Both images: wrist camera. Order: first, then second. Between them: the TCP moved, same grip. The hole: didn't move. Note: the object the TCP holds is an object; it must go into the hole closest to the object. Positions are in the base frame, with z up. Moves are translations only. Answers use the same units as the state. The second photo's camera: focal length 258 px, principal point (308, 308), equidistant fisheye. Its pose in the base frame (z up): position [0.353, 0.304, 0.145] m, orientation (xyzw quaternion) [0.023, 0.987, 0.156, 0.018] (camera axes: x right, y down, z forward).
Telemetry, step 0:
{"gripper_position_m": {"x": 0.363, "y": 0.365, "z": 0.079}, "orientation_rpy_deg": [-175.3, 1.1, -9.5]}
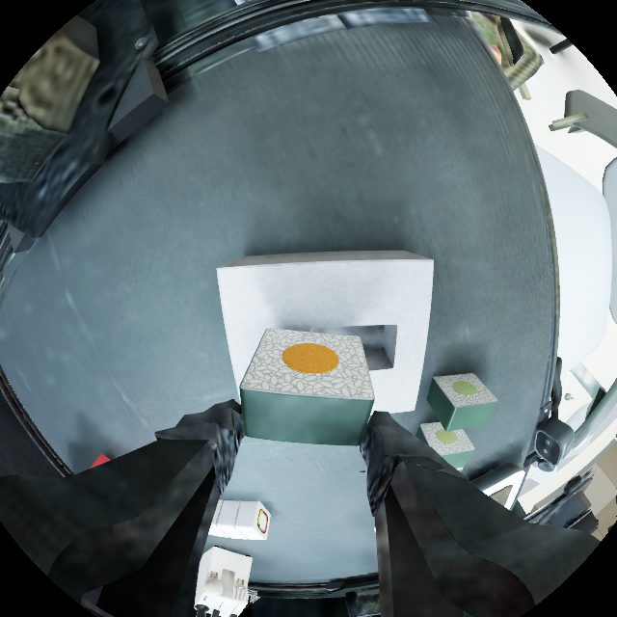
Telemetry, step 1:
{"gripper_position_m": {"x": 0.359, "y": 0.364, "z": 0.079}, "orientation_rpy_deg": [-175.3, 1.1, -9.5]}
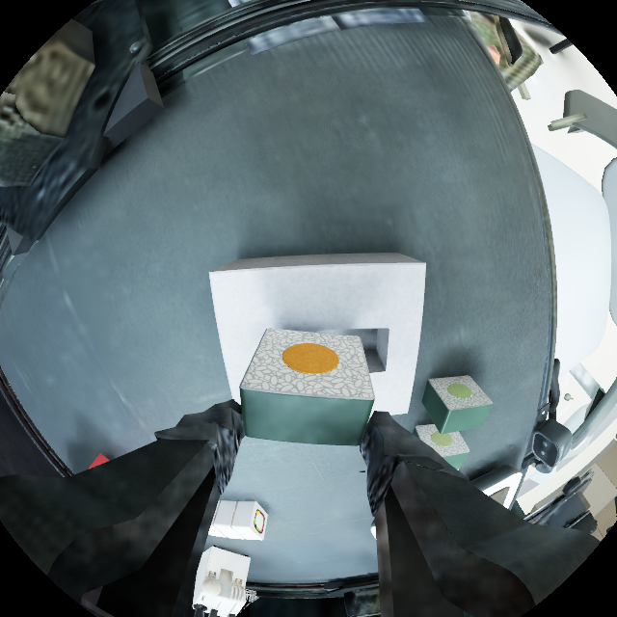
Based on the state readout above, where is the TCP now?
{"x": 0.359, "y": 0.364, "z": 0.079}
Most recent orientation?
[-175.3, 1.1, -9.5]
